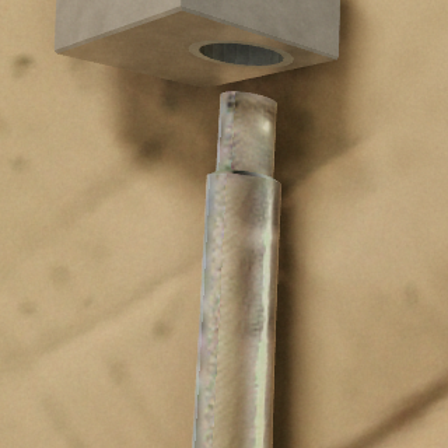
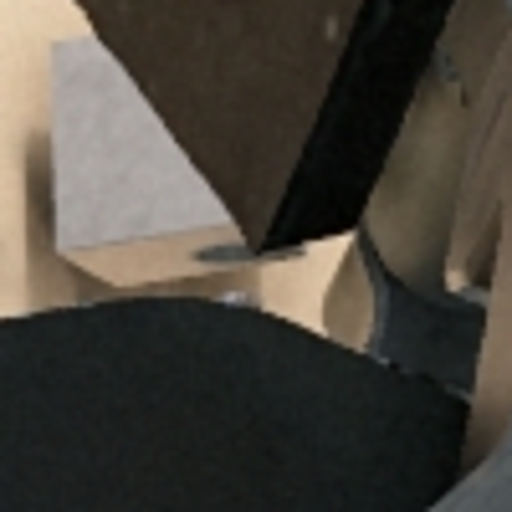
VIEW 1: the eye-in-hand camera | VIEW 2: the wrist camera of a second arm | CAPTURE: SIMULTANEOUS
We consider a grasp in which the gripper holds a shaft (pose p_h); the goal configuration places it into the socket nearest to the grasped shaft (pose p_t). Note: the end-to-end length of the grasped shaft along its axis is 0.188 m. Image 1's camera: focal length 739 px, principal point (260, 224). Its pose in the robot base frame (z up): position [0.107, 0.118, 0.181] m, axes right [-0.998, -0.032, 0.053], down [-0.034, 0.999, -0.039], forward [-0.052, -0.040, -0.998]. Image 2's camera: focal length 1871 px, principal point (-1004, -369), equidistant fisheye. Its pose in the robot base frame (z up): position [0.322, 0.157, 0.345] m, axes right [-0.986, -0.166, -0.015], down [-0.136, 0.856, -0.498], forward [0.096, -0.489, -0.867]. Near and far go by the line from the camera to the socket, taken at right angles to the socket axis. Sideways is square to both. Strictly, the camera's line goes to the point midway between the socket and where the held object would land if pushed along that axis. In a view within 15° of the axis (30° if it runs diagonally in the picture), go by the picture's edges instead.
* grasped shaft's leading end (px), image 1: (249, 98)
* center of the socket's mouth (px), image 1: (242, 54)
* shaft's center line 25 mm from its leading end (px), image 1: (243, 224)
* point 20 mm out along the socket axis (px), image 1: (238, 155)
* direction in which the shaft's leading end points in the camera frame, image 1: [0.04, -1.00, 0.06]
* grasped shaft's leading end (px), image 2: (240, 298)
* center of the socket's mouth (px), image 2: (231, 254)
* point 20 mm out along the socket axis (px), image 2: (234, 357)
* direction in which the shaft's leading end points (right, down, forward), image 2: [0.18, -0.85, 0.50]
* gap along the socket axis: 8.6 mm
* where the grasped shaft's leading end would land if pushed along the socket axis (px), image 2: (238, 254)
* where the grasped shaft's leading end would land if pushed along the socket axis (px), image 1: (250, 55)
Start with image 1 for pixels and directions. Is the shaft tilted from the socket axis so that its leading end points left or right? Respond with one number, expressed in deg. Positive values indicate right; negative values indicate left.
1
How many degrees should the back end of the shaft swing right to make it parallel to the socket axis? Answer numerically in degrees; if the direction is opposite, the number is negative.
1
